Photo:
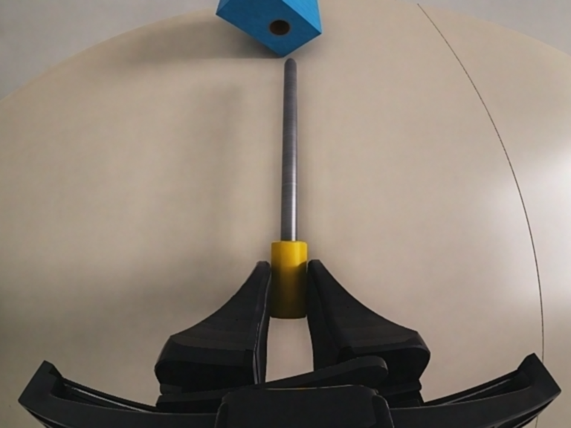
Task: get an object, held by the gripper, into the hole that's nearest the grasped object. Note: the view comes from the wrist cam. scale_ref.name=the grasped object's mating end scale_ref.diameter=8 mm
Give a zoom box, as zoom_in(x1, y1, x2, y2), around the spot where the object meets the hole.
zoom_in(240, 20, 340, 120)
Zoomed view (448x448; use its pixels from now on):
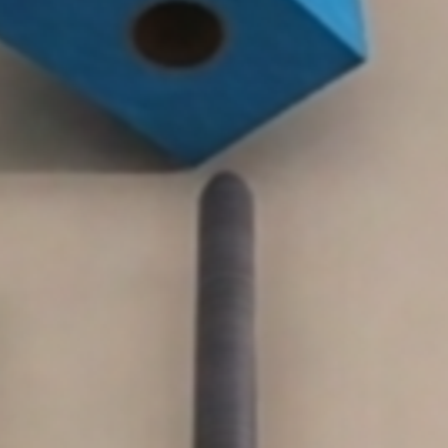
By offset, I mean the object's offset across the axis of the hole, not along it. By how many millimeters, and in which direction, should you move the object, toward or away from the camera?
6.8 mm toward the camera
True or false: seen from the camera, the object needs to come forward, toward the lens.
True
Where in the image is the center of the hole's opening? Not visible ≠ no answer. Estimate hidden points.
[177, 34]
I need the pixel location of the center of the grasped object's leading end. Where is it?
[226, 182]
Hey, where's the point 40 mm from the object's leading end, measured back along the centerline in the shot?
[225, 401]
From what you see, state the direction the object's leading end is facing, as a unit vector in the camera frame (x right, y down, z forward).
[0.01, -0.97, 0.23]
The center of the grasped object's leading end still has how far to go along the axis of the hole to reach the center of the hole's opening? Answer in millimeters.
27.2 mm
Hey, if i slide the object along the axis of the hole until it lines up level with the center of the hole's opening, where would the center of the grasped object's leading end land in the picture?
[225, 67]
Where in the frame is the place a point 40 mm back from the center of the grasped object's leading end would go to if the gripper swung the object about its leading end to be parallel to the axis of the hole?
[229, 403]
